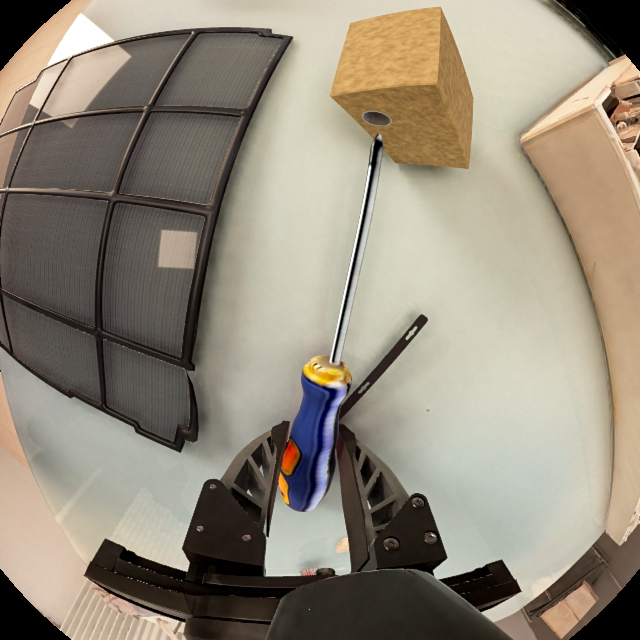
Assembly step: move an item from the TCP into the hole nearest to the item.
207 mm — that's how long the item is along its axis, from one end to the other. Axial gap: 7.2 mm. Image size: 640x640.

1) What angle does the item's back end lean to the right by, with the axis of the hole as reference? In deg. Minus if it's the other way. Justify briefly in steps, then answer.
Leading end at (379, 134)
50 mm back along its center line: (356, 256)
If it were straight, that would be at (354, 256)
The difference has a component of 1.6 px to the right
At about 2.67 px/mm, that's 1.6 / 2.67 = 0.6 mm
Its back end leans asin(0.6 / 50) = 1° that way, so its leading end points to the left
Final answer: 1
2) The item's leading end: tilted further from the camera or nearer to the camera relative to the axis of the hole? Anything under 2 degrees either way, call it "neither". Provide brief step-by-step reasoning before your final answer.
If it were straight, the item would be seen about 62° from end-on
It's seen about 70° from end-on
Its back end leans 70 - 62 = 8° further from the camera, so its leading end points nearer to the camera
Final answer: nearer
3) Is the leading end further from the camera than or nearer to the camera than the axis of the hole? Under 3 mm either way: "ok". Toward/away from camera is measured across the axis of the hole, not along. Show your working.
Leading end at (379, 134), hole at (376, 118)
Gap along the axis ≈ 7.2 mm
Pushed straight in, it lands at (382, 119)
Its miss has a component of 0.4 px nearer to the camera
Scale that way ≈ 1.22 px/mm
Offset = 0.4 / 1.22 = 0.3 mm
Final answer: ok
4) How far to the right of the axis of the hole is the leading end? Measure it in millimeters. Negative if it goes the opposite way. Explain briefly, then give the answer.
Leading end at (379, 134), hole at (376, 118)
Gap along the axis ≈ 7.2 mm
Pushed straight in, it lands at (382, 119)
Its miss has a component of 5.4 px to the right
Scale that way ≈ 2.57 px/mm
Offset = 5.4 / 2.57 = 2.1 mm
Final answer: 2.1
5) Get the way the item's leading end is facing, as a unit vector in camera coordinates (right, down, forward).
[0.17, -0.93, -0.33]
